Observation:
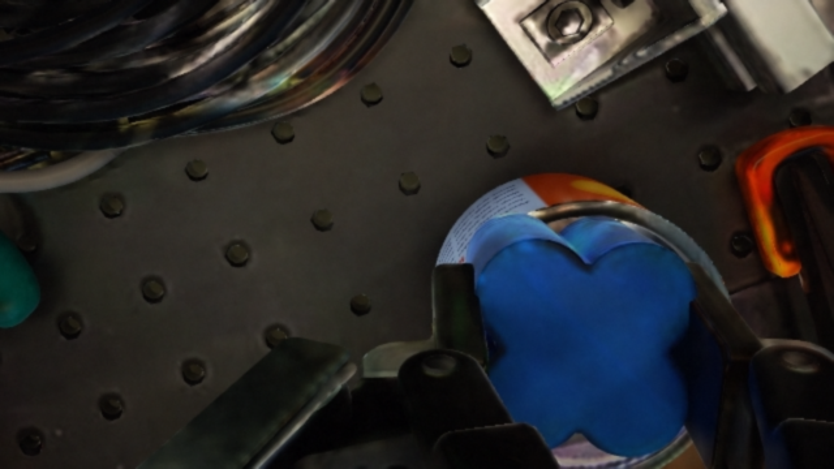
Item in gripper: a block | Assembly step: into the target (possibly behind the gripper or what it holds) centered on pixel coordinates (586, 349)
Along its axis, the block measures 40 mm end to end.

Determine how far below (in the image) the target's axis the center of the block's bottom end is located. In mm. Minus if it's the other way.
-11.5
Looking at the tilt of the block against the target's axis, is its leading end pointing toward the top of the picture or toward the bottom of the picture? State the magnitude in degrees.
2.8° down
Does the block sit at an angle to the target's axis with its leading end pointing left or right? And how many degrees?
1.4° right
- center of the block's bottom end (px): (552, 301)
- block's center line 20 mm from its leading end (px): (566, 323)
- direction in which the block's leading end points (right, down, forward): [0.01, -0.13, 0.99]
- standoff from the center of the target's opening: 3.6 mm
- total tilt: 3.2°
